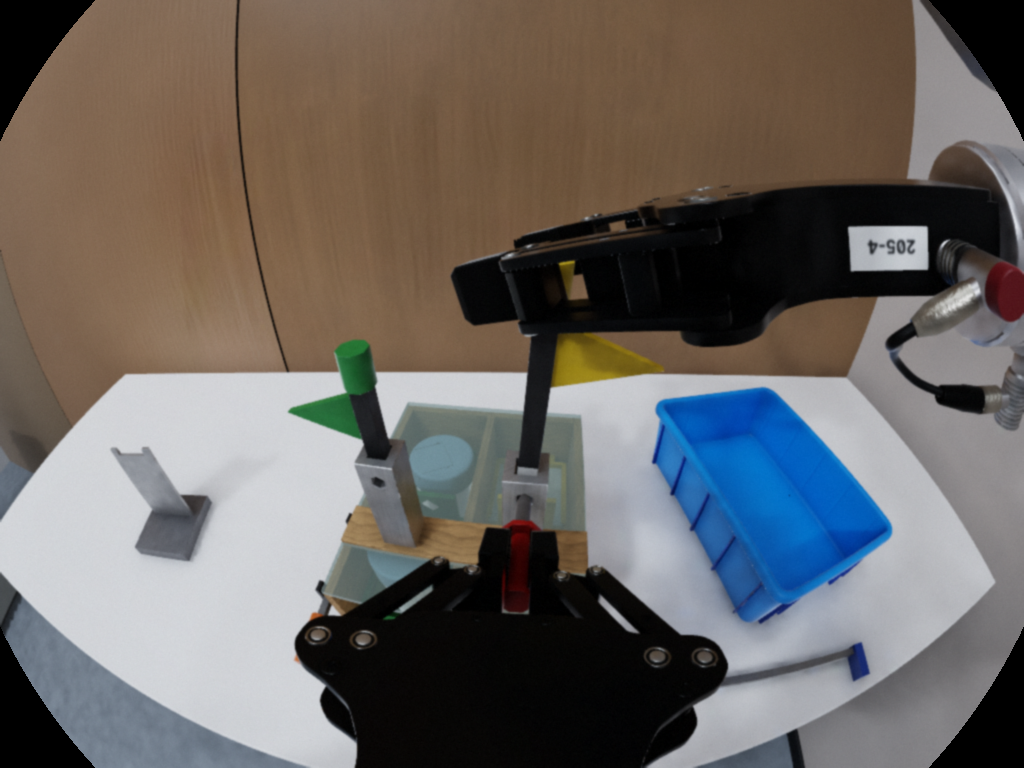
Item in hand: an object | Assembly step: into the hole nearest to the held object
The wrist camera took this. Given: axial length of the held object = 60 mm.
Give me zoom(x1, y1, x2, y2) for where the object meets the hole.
zoom(480, 450, 590, 560)
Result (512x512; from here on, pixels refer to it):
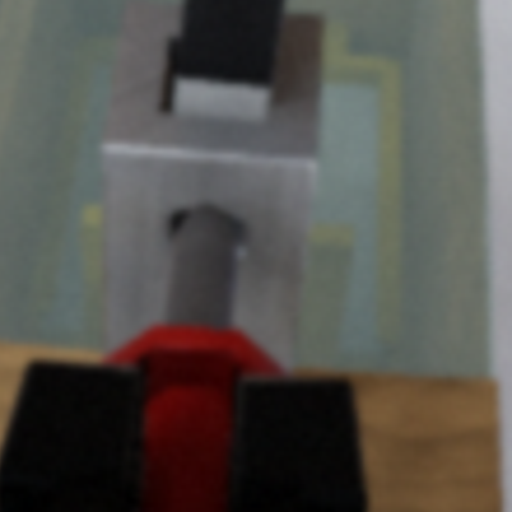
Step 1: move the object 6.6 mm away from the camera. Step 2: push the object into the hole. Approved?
Not yet. Swing the object's rear end 16° away from the camera, pivoting on its leading end. Then make that move, and slide it straight in.
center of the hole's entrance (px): (204, 235)
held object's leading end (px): (206, 215)
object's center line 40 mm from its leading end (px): (183, 510)
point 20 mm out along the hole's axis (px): (186, 405)
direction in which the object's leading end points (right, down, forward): [0.07, -0.31, 0.95]
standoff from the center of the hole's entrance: 2.8 mm
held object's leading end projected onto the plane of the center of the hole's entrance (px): (209, 192)
